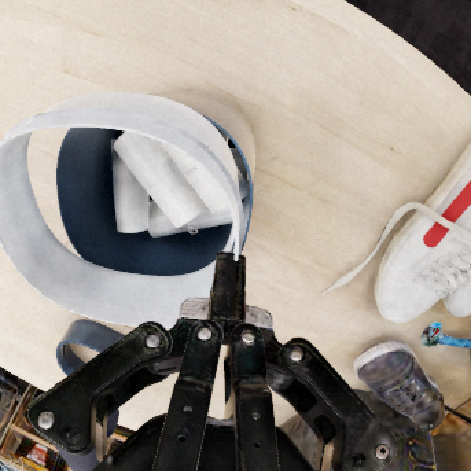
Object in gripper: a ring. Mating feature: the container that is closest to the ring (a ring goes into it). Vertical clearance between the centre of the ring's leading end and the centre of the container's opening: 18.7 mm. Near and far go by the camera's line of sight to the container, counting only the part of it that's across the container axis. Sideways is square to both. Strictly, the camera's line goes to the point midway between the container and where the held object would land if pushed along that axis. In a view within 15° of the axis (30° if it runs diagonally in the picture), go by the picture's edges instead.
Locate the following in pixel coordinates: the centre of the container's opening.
(144, 209)
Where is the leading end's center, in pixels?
(125, 201)
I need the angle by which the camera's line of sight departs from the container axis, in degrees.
33°
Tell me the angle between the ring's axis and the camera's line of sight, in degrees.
42°
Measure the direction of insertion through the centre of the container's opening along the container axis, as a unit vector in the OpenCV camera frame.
[0.08, -0.54, 0.84]
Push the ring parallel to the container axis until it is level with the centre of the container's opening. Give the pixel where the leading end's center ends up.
(137, 189)
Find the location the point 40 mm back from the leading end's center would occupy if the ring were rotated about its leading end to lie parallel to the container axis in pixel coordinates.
(92, 237)
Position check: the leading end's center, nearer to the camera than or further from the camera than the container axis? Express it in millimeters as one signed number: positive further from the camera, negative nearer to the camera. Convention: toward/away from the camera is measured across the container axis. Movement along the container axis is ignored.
-7.3
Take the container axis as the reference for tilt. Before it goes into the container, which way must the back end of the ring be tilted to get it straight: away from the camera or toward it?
The back end must be tilted 7° toward the camera.
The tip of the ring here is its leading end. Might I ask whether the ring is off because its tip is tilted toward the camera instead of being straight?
Yes
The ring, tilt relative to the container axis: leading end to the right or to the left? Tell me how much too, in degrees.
Left, 10°
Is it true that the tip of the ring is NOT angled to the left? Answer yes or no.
no
